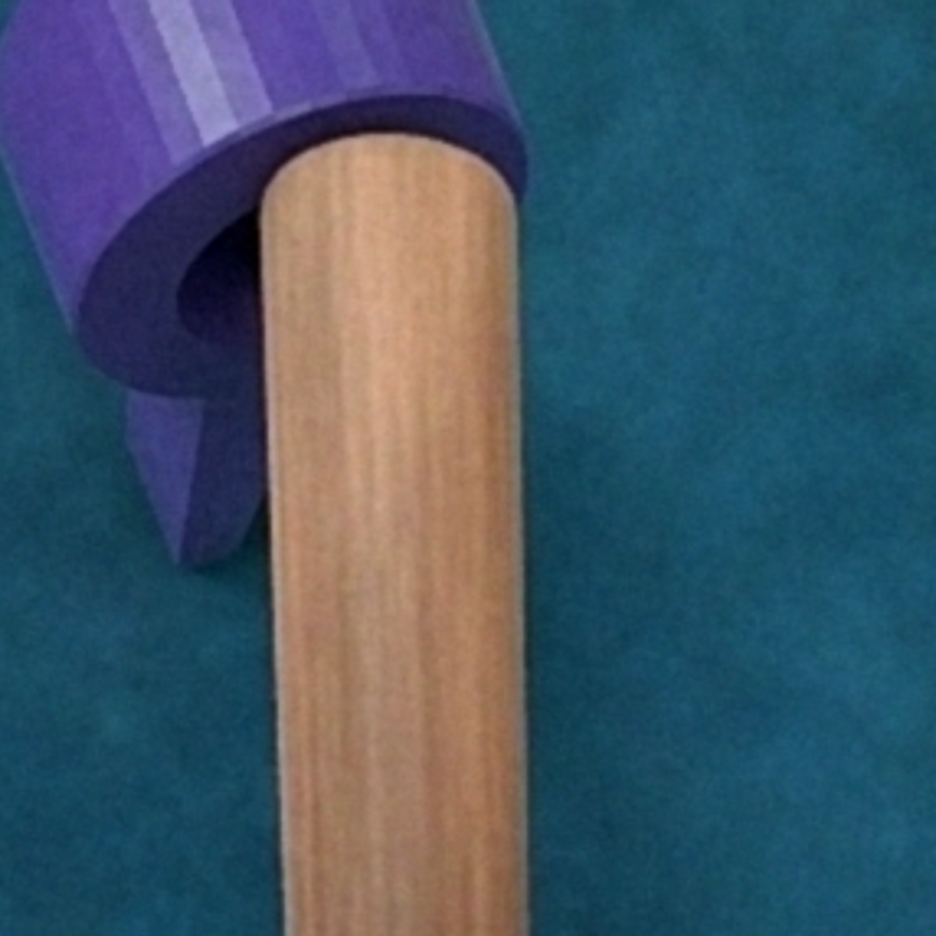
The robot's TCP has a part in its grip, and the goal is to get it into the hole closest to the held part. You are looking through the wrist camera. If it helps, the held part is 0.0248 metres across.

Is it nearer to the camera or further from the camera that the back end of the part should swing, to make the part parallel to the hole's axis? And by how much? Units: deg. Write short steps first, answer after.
If it were straight, the part would be seen about 63° from end-on
It's seen about 64° from end-on
Its back end leans 64 - 63 = 1° further from the camera, so its leading end points nearer to the camera
Answer: Nearer, 1°
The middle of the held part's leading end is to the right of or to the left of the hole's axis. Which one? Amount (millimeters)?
Right, 10.6 mm
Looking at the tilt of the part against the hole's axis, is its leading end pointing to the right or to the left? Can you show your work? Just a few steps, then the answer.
Leading end at (388, 191)
50 mm back along its center line: (402, 714)
If it were straight, that would be at (574, 675)
The difference has a component of 175.1 px to the left
At about 10.01 px/mm, that's 175.1 / 10.01 = 17.5 mm
Its back end leans asin(17.5 / 50) = 20° that way, so its leading end points to the right
Answer: Right
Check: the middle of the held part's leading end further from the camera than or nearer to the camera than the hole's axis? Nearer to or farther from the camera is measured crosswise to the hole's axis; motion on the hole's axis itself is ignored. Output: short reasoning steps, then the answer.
Leading end at (388, 191), hole at (306, 267)
Gap along the axis ≈ 4.8 mm
Pushed straight in, it lands at (370, 144)
Its miss has a component of 83.9 px nearer to the camera
Scale that way ≈ 5.17 px/mm
Offset = 83.9 / 5.17 = 16.2 mm
Answer: Nearer
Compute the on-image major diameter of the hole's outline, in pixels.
280 px
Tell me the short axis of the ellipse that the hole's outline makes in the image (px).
140 px
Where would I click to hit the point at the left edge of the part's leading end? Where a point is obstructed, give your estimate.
(268, 200)
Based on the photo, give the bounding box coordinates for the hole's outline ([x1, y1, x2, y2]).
[175, 173, 435, 347]
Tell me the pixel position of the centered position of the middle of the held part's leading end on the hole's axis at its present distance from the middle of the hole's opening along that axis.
(323, 309)
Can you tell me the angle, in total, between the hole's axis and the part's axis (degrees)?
20°
